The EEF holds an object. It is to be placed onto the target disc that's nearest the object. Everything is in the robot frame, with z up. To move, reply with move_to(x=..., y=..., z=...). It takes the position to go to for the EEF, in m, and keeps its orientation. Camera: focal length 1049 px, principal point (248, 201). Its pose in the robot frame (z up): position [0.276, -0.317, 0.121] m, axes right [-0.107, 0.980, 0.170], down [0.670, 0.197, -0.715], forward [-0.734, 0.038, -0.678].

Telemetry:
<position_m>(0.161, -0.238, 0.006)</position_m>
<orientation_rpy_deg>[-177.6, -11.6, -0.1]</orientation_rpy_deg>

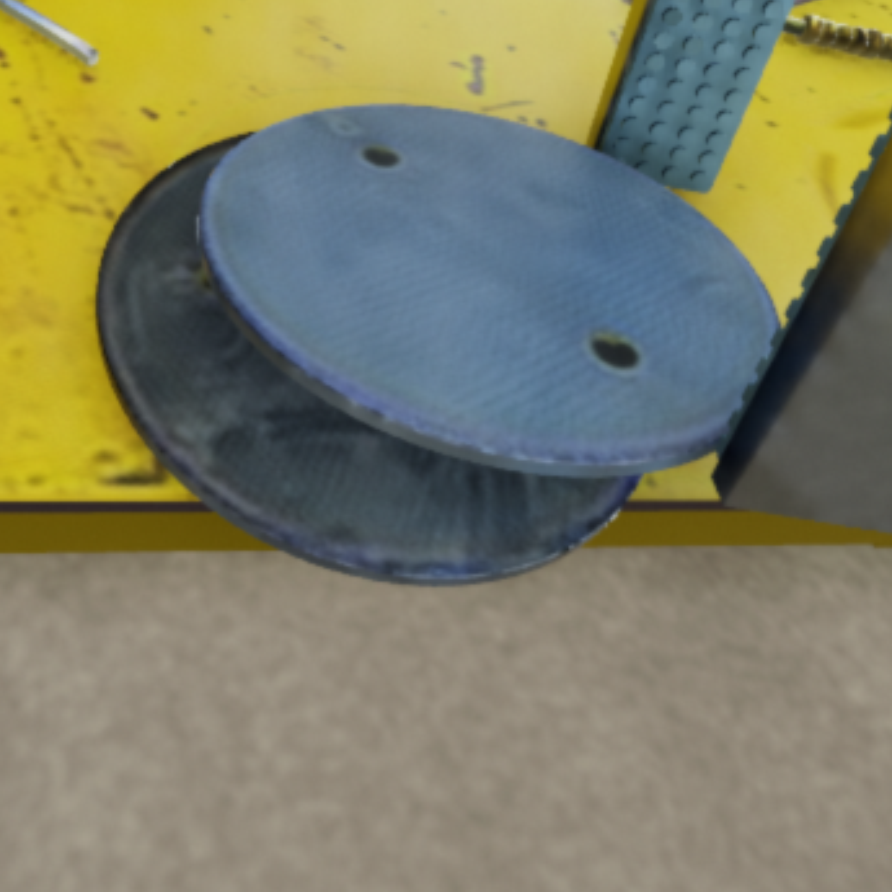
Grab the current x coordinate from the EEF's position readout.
0.161
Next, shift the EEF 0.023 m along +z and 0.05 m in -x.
move_to(x=0.111, y=-0.238, z=0.029)
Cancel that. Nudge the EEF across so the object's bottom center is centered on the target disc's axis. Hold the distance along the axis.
move_to(x=0.167, y=-0.251, z=0.006)
